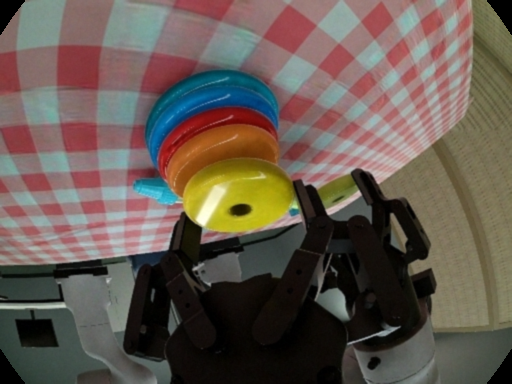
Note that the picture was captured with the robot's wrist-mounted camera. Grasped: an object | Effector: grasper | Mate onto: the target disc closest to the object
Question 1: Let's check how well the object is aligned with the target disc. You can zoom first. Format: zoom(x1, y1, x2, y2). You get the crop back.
zoom(130, 40, 370, 280)
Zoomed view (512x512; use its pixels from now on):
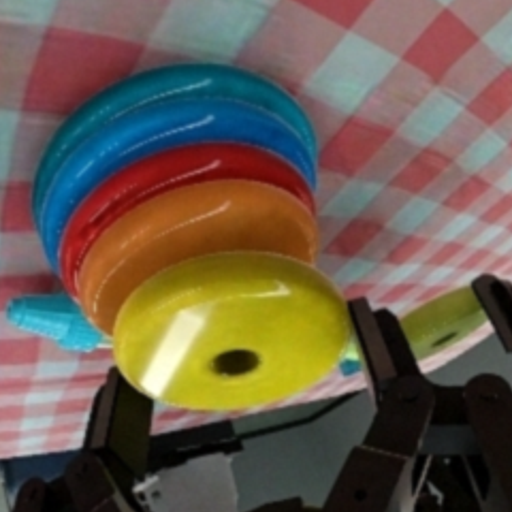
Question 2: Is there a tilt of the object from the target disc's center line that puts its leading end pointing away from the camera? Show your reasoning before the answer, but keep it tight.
If it were straight, the object would be seen about 67° from end-on
It's seen about 55° from end-on
Its back end leans 67 - 55 = 12° towards the camera, so its leading end points away from the camera
=> yes
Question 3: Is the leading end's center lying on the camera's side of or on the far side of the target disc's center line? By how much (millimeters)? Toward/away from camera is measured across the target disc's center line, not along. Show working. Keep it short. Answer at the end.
Leading end at (231, 327), target disc at (207, 291)
Gap along the axis ≈ 16.6 mm
Pushed straight on, it lands at (216, 285)
Its miss has a component of 2.6 px towards the camera
Scale that way ≈ 1.38 px/mm
Offset = 2.6 / 1.38 = 1.9 mm
=> 1.9 mm to the camera's side
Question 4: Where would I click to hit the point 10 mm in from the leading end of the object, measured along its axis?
(234, 352)
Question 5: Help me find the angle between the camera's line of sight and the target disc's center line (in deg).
61
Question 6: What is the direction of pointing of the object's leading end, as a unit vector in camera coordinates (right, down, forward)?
[-0.15, -0.81, 0.57]
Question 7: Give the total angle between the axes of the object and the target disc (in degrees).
16
